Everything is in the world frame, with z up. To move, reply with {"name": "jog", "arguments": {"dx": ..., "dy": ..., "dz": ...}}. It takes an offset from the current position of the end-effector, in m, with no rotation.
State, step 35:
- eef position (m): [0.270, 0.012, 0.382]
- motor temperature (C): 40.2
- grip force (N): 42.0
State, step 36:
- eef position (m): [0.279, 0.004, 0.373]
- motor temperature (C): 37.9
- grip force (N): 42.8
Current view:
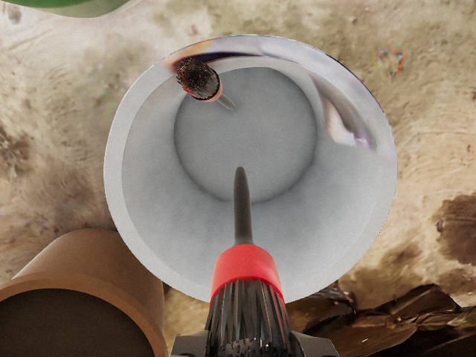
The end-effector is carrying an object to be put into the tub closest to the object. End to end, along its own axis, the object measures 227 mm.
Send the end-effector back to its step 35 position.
{"name": "jog", "arguments": {"dx": -0.009, "dy": 0.008, "dz": 0.009}}
